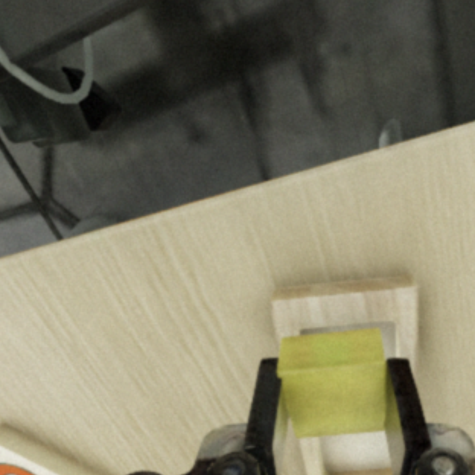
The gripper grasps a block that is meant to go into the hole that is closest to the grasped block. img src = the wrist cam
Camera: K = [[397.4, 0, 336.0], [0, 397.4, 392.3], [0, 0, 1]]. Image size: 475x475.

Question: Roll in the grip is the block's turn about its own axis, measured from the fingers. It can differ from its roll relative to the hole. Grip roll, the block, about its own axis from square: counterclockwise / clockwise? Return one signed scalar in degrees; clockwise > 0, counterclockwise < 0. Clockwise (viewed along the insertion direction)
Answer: -7

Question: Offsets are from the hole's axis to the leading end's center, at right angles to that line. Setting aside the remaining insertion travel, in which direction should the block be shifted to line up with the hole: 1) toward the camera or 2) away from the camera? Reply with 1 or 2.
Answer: 2

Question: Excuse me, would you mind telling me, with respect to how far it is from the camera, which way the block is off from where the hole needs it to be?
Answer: Too near the camera

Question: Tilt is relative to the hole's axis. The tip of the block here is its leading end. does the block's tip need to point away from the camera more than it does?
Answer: yes

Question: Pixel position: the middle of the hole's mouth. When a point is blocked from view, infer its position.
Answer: (350, 368)

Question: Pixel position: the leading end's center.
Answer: (335, 367)

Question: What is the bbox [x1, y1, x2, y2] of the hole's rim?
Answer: [294, 319, 400, 411]

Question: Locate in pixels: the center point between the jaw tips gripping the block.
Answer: (335, 377)

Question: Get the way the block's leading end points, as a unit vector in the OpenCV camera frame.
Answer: [-0.02, -0.71, 0.71]

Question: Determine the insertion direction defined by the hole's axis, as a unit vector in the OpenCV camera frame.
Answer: [-0.01, -0.57, 0.82]

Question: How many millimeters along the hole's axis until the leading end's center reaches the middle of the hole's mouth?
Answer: 22 mm

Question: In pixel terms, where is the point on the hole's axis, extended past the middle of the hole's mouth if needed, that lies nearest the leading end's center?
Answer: (353, 400)

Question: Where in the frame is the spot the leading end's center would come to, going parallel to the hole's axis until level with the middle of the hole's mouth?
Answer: (335, 338)
